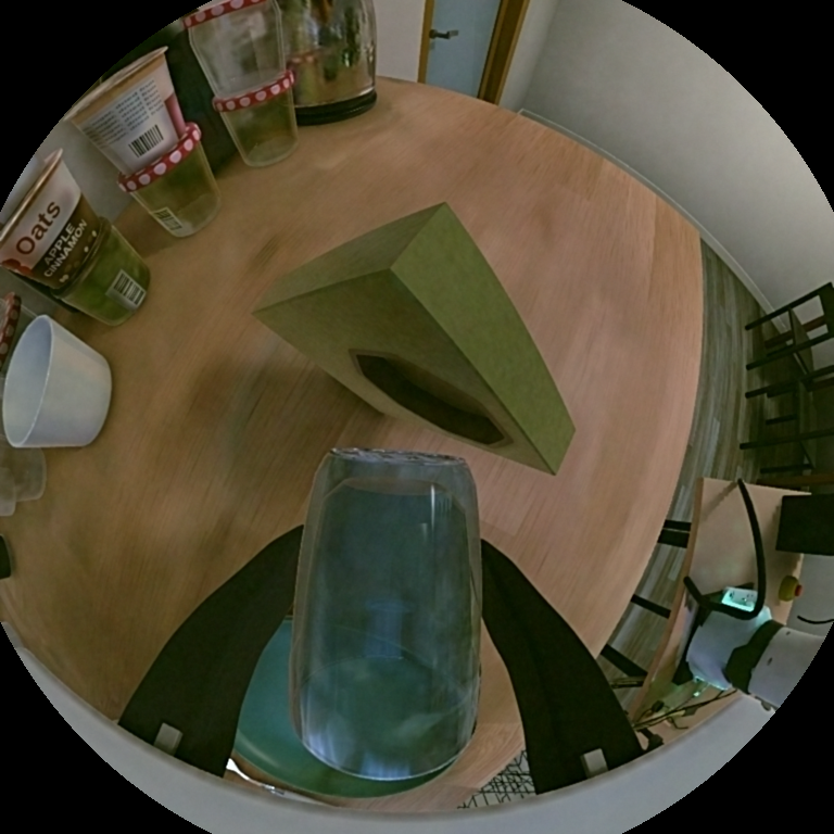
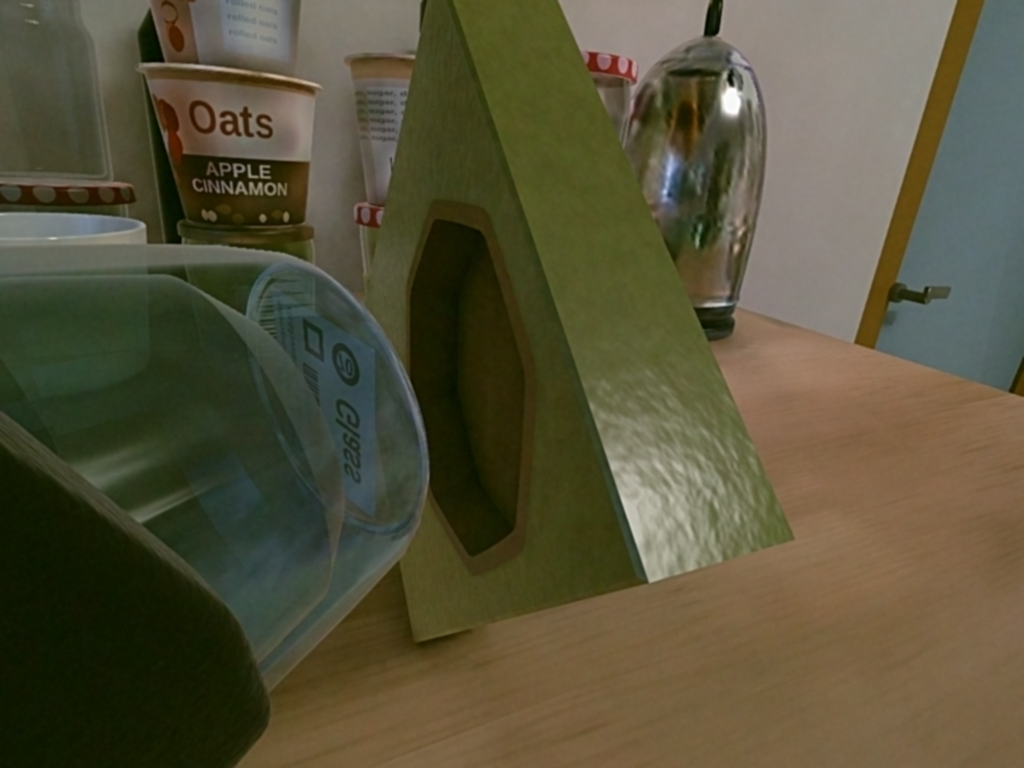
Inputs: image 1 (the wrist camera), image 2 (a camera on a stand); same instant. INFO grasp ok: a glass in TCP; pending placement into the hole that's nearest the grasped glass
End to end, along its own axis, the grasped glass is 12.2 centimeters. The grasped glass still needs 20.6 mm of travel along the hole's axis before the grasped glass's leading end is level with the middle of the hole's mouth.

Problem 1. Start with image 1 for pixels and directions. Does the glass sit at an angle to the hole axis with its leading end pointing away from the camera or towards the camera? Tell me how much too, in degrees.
Towards, 7 degrees

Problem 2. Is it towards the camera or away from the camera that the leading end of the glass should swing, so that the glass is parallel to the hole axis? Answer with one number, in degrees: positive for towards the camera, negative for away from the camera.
-7

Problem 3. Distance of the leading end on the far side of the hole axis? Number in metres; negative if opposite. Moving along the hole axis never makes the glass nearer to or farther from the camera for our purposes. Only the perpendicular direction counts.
0.001

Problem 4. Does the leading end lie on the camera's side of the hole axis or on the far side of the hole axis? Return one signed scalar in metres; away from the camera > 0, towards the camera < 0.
0.001

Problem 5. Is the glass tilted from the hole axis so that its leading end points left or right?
Left

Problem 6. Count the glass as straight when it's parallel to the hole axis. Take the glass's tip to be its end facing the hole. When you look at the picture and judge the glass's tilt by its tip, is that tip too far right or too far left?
The tip is too far left.
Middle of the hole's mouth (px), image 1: [427, 403]
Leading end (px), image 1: [396, 453]
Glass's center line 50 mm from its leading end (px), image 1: [389, 585]
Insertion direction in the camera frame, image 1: [0.49, -0.85, 0.18]
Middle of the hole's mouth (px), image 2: [452, 387]
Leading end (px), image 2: [331, 402]
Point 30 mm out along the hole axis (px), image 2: [268, 406]
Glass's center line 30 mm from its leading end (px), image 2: [129, 491]
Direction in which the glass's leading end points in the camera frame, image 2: [0.63, -0.35, 0.69]
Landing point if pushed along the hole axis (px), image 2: [451, 389]
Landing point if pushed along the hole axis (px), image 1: [426, 402]

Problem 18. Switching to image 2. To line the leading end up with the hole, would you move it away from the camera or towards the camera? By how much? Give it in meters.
Towards, 0.001 m

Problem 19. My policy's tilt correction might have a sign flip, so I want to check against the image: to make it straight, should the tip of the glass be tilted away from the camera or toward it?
The tip should be tilted toward the camera.

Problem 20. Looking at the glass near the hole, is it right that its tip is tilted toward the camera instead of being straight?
No
